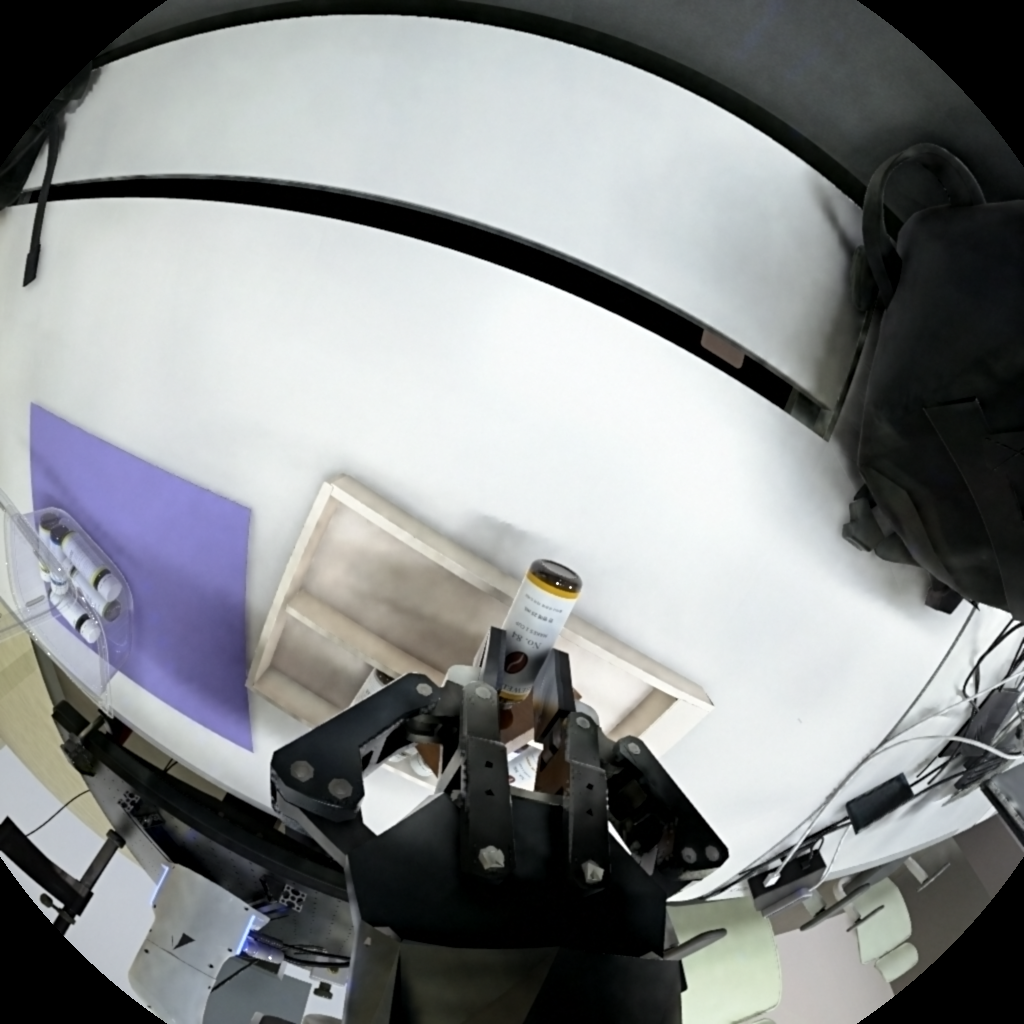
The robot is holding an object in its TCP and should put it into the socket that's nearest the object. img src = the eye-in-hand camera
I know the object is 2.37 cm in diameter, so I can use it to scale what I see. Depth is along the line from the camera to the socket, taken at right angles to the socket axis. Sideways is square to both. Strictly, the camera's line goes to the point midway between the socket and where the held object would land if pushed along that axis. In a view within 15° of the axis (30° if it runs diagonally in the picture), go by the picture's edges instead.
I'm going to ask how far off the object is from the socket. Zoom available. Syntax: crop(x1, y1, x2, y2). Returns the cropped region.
crop(400, 510, 630, 740)
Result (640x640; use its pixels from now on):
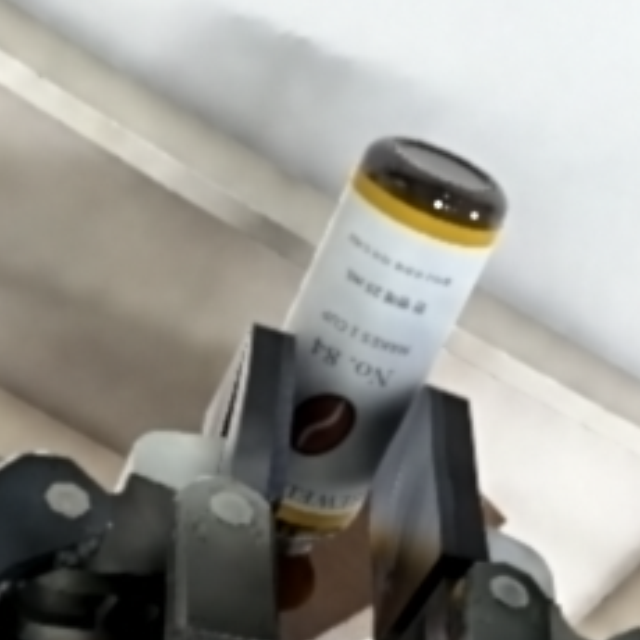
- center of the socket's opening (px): [256, 553]
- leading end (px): [270, 523]
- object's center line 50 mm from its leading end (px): [392, 274]
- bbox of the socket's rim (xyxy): [195, 499, 315, 611]
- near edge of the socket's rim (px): [225, 586]
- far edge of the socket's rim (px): [284, 524]
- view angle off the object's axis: 57°
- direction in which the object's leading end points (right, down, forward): [-0.38, 0.91, 0.17]
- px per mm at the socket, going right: 5.8
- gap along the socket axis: 8 mm
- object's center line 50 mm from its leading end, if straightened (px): [454, 320]
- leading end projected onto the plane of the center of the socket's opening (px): [243, 551]
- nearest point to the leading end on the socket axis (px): [283, 525]
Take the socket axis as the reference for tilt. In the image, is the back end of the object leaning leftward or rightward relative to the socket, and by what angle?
Leftward, 14°
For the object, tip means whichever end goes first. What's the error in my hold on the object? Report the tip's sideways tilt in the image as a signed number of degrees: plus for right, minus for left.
14°
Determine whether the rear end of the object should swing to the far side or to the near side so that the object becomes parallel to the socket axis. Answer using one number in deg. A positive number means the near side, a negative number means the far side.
+1
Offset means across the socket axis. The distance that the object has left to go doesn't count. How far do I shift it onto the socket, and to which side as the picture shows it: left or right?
2 mm to the right
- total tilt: 14°
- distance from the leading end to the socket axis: 3 mm
